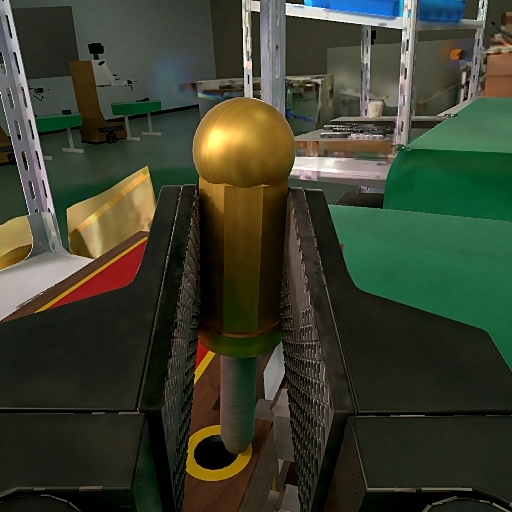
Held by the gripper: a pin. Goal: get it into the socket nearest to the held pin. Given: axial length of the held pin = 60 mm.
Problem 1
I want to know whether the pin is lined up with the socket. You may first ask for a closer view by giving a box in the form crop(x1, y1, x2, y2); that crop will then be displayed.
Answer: crop(140, 312, 340, 512)
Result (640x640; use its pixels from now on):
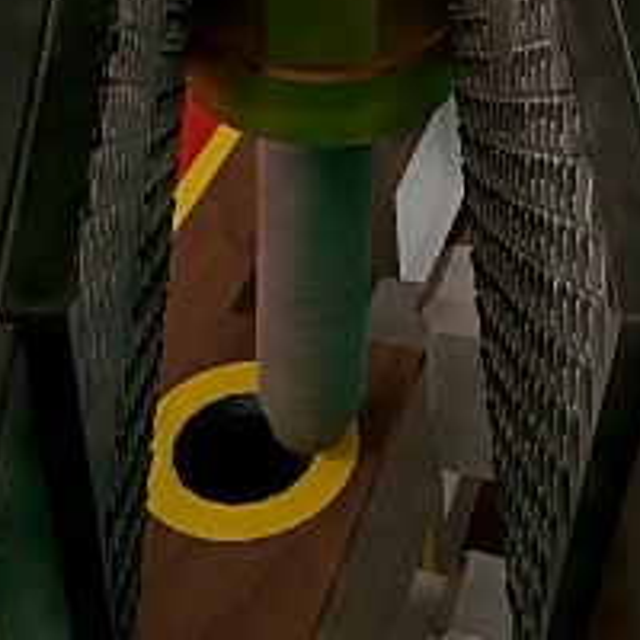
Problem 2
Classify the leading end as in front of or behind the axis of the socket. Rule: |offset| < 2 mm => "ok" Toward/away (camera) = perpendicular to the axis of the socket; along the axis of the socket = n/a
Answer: ok
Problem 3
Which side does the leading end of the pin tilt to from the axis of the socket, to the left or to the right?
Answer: Left
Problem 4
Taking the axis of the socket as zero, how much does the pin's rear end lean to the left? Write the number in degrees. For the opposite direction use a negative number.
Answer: -5.2
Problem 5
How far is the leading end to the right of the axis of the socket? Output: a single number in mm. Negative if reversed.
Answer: 3.7
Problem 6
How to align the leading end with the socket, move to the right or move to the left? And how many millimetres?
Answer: Left, 3.7 mm
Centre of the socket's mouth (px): (245,444)
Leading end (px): (309,429)
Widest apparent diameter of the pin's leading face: 88 px
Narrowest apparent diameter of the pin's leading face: 68 px
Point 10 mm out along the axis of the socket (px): (228,306)
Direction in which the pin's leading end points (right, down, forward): [-0.04, 0.92, 0.39]
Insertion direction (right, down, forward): [0.06, 0.92, 0.39]
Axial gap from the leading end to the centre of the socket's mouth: 1.0 mm
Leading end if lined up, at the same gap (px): (243,431)
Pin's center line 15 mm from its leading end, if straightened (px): (289,213)
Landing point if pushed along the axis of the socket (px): (311,442)
